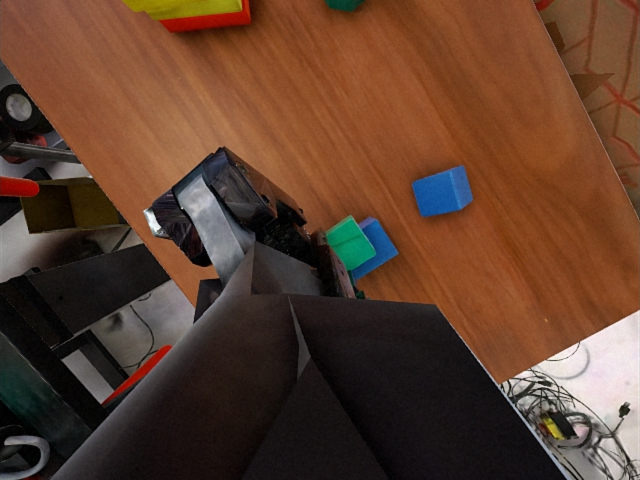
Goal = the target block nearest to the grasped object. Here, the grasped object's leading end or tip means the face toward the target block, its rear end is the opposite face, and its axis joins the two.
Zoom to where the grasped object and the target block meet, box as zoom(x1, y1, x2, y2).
zoom(170, 130, 430, 390)
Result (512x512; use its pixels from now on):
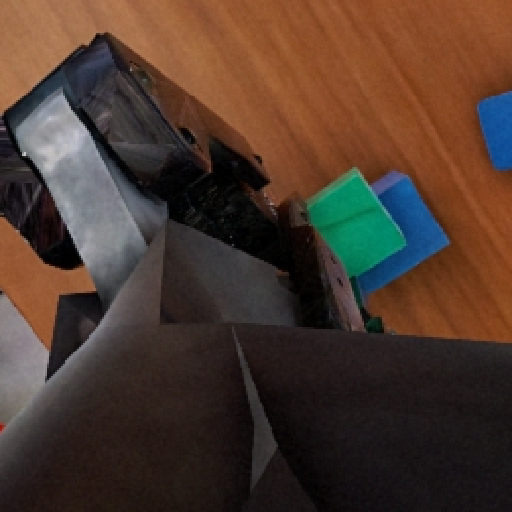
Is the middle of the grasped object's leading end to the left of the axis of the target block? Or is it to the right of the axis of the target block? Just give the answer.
Left
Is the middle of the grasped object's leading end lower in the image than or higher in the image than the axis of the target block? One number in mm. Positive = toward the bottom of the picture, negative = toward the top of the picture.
-3.9
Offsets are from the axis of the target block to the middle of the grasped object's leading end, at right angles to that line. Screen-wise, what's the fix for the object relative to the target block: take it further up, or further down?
Take it further down on the screen.
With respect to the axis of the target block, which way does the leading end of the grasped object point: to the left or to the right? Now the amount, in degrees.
Right, 1°
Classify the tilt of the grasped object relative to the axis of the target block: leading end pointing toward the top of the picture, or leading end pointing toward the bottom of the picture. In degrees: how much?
Up, 6°
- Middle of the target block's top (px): (357, 255)
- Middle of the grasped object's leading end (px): (306, 247)
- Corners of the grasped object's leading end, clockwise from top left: (214, 262), (355, 165), (401, 231), (261, 322)
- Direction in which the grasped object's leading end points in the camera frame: [0.05, -0.27, 0.96]
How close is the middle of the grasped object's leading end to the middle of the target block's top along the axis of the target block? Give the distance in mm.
Hard to tell from nearly end-on: roughly 0 to 18 mm. A side view would help.
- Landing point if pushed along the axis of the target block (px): (306, 244)
